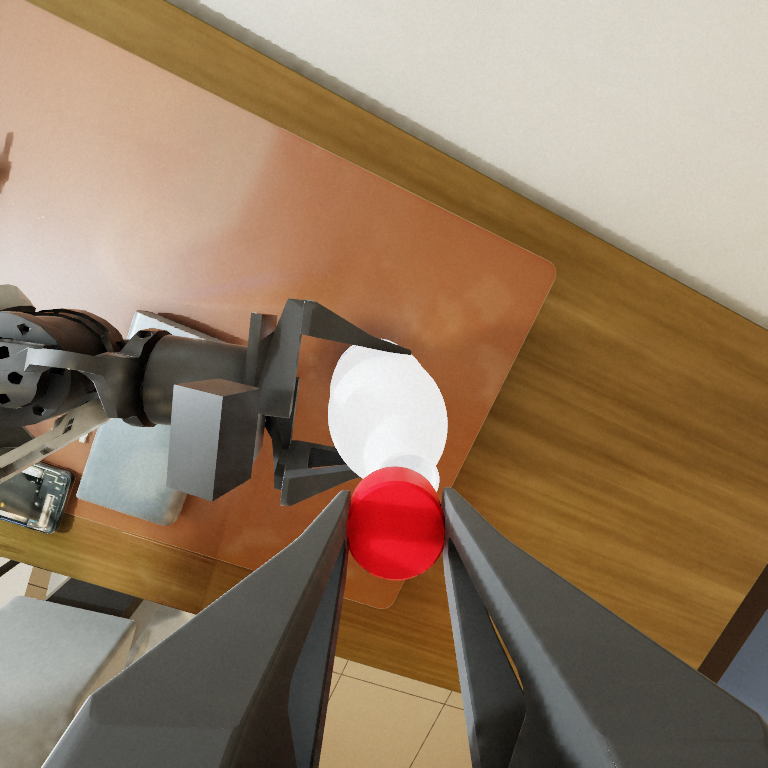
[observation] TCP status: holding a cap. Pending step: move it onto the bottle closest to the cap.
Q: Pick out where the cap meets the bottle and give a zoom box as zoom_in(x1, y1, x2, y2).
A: zoom_in(290, 430, 450, 590)
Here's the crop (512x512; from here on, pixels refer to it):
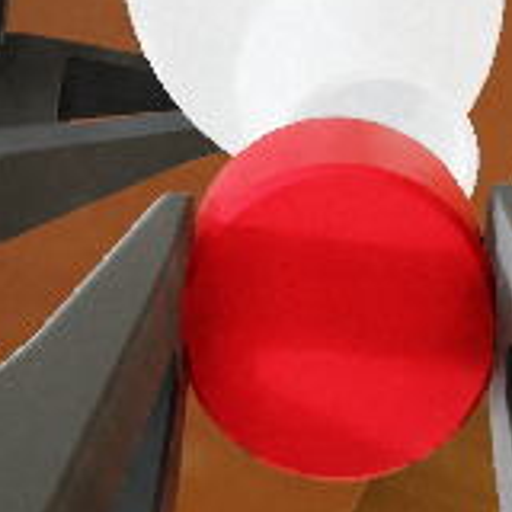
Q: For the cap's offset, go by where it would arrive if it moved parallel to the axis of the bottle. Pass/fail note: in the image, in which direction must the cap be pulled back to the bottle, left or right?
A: Right
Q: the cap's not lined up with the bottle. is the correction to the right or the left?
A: to the right
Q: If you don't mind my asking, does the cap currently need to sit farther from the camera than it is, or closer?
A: closer
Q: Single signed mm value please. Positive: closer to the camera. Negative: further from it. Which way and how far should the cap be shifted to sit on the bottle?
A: 2
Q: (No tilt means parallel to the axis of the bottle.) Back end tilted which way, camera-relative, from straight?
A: Toward the camera.
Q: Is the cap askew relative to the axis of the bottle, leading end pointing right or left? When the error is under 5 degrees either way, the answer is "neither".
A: neither
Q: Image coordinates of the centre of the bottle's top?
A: (376, 165)
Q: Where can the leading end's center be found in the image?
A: (335, 258)
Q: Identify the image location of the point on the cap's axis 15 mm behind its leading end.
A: (339, 325)
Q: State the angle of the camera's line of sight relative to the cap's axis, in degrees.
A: 23 degrees
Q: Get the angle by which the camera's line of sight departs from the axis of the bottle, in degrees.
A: 27 degrees
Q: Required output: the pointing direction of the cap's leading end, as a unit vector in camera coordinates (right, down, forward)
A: [0.01, -0.05, 1.00]
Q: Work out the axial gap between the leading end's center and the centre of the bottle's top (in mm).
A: 14 mm
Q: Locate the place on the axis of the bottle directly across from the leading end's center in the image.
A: (395, 225)
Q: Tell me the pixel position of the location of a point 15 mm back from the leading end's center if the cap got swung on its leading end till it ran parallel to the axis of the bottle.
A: (353, 345)
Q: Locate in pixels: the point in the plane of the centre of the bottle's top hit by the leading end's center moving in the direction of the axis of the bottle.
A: (323, 195)
